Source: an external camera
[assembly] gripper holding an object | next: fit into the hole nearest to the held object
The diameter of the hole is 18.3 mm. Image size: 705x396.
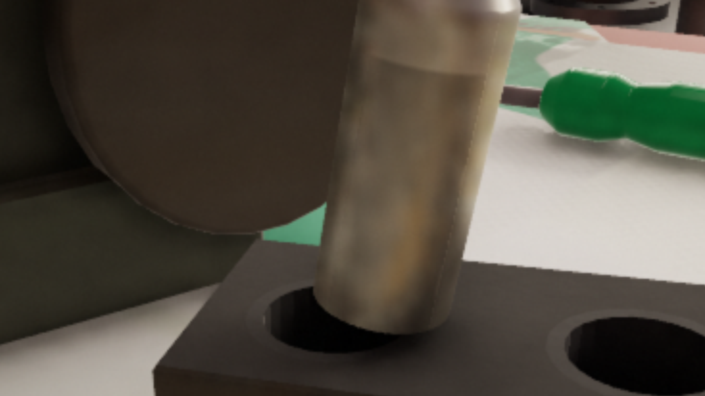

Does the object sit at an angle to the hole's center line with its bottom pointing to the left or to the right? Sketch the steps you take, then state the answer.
Bottom at (380, 301)
30 mm back along its center line: (429, 54)
If it were straight, that would be at (388, 50)
The difference has a component of 41.2 px to the right
At about 9.43 px/mm, that's 41.2 / 9.43 = 4.4 mm
Its rear end leans asin(4.4 / 30) = 8° that way, so its bottom points to the left
Answer: left

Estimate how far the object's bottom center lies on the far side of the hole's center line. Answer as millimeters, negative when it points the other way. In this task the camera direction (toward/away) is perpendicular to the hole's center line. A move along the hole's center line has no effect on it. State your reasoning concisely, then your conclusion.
Bottom at (380, 301), hole at (336, 316)
Gap along the axis ≈ 2.9 mm
Pushed straight in, it lands at (380, 322)
Its miss has a component of 4.5 px nearer to the camera
Scale that way ≈ 3.77 px/mm
Offset = 4.5 / 3.77 = 1.2 mm
Answer: -1.2

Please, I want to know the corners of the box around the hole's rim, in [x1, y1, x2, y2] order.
[263, 284, 409, 353]

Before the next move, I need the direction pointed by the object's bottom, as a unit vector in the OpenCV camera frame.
[-0.13, 0.85, 0.51]

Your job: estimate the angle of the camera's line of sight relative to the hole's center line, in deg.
62

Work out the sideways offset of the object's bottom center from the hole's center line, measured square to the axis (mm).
5.6
